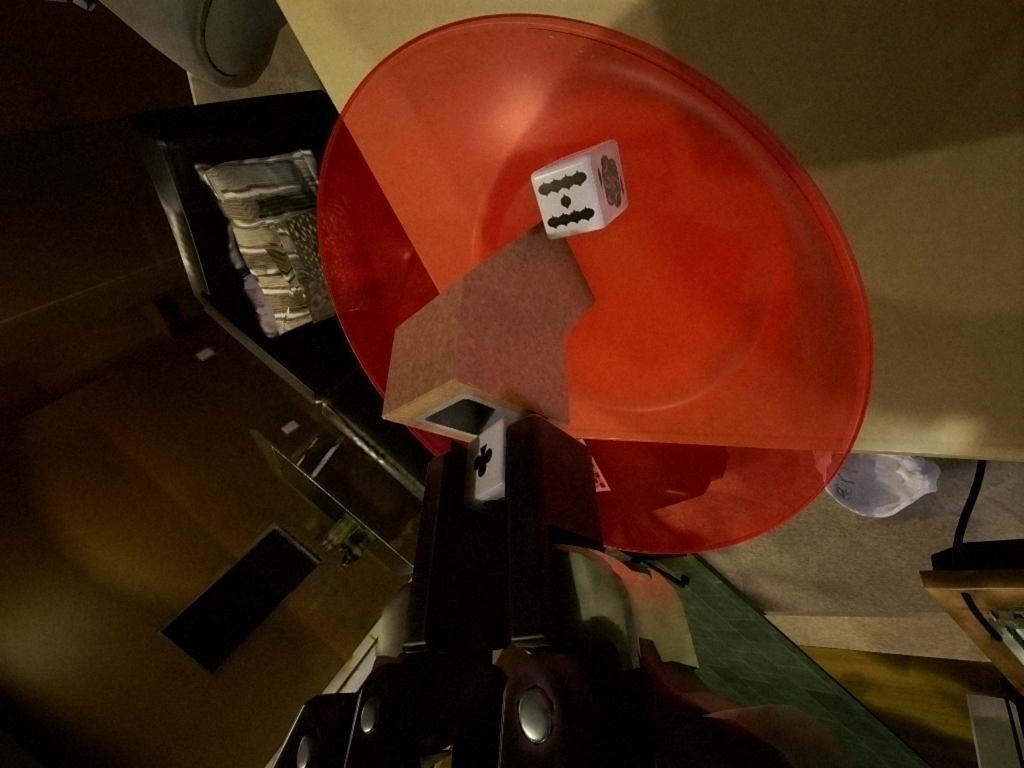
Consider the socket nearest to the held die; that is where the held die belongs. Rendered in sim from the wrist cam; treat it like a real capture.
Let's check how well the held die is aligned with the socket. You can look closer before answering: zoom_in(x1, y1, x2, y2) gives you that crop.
zoom_in(380, 310, 700, 630)
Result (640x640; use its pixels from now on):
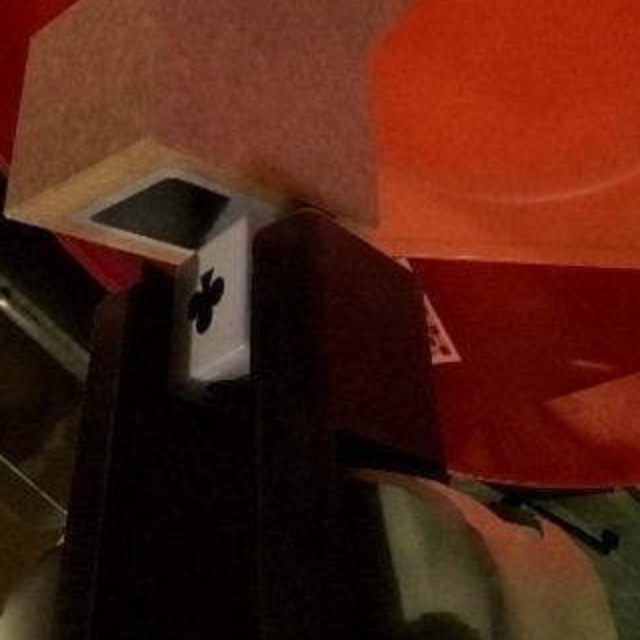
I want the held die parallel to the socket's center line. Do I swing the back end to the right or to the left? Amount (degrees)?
right, 1.2°
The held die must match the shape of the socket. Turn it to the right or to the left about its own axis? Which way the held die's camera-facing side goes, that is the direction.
right
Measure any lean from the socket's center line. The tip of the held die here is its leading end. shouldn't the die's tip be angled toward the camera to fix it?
yes
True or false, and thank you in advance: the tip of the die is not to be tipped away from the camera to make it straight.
True
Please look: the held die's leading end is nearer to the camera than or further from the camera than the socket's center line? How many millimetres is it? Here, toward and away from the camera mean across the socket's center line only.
0.0 mm
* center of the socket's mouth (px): [184, 218]
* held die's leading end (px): [265, 259]
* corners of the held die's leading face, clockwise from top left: [167, 262], [250, 204], [364, 255], [276, 304]
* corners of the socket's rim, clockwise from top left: [80, 217], [172, 175], [288, 218], [194, 251]
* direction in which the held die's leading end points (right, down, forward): [0.01, -0.78, 0.62]
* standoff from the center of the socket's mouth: 4.9 mm
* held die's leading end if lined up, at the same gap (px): [183, 257]
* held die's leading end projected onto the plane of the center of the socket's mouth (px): [265, 219]
